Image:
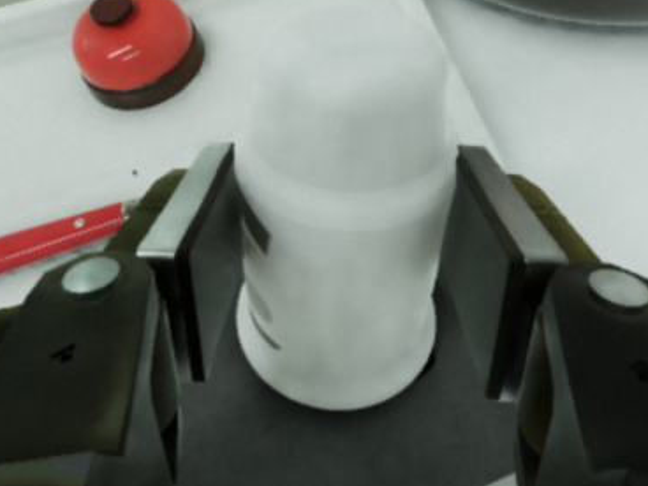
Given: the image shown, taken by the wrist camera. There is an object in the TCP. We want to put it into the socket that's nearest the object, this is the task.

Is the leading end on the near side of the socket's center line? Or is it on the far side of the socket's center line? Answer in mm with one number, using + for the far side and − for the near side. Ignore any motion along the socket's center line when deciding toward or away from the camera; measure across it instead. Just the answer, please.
-4

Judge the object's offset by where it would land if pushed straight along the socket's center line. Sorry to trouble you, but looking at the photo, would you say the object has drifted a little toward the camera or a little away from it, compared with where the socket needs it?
toward

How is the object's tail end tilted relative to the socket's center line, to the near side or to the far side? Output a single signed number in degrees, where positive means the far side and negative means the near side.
0
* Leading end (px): (335, 309)
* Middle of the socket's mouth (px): (351, 302)
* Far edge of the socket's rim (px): (355, 232)
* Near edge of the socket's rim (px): (346, 397)
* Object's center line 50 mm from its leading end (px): (345, 138)
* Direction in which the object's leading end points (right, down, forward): [-0.01, 0.80, 0.60]
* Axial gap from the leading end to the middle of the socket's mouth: 3 mm
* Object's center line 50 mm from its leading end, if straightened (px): (345, 137)
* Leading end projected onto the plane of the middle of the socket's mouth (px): (335, 316)
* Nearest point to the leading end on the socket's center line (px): (352, 295)
